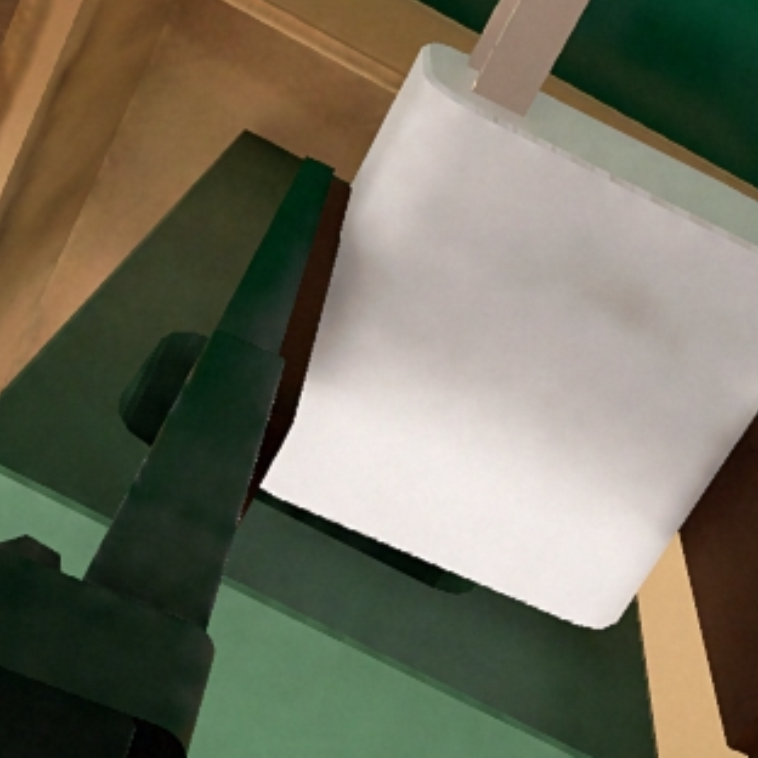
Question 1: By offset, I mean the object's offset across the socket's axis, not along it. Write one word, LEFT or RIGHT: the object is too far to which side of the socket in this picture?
RIGHT
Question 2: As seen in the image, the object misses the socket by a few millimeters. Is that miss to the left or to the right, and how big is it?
To the right, 15.2 mm
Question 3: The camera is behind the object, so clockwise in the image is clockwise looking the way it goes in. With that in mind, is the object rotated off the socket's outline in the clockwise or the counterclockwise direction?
It's rotated off in the counterclockwise direction.
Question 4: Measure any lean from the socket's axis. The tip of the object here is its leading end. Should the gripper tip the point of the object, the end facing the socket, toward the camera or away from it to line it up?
Away from it
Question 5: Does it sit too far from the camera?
No.
